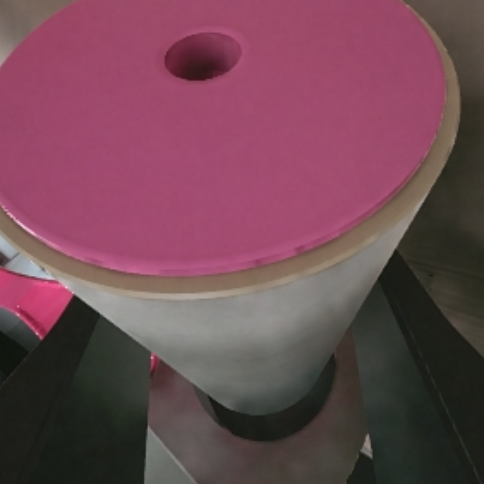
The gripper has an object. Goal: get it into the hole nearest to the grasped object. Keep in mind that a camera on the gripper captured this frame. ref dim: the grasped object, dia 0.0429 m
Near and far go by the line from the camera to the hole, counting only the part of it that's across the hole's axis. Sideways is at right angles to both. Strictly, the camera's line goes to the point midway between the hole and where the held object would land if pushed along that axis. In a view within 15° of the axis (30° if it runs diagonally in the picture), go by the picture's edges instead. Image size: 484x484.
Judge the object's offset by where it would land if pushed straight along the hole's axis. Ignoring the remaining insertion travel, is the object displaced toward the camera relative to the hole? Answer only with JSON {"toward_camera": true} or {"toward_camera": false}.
{"toward_camera": false}
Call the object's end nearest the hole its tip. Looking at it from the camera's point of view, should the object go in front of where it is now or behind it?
front
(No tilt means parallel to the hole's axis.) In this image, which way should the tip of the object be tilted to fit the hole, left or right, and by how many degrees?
Right, 4 degrees
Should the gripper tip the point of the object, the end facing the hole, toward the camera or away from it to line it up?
Toward the camera
